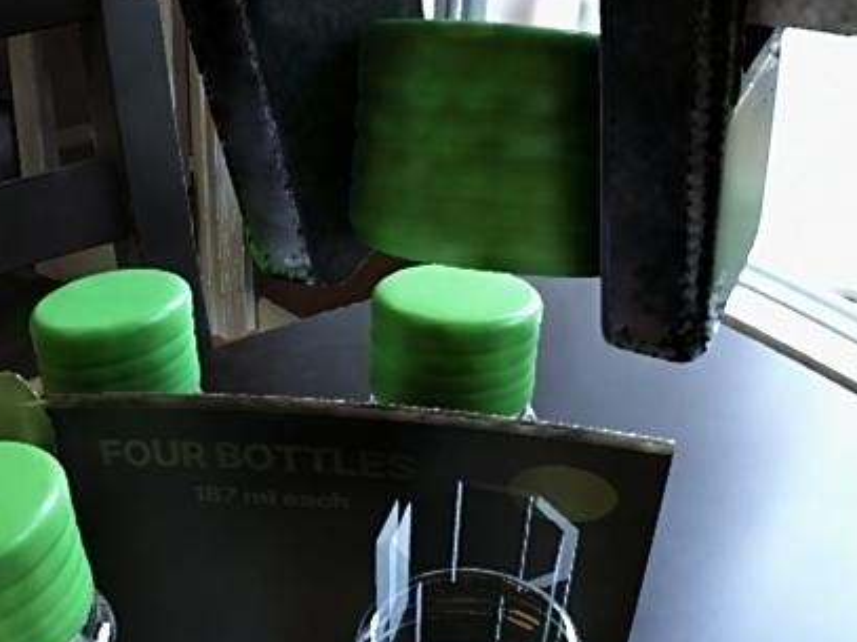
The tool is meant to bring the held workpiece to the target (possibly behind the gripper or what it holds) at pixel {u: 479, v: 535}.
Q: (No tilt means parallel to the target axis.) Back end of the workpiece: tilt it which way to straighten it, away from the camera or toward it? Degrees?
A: Toward the camera, 7°
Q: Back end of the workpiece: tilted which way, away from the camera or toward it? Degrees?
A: Away from the camera, 7°
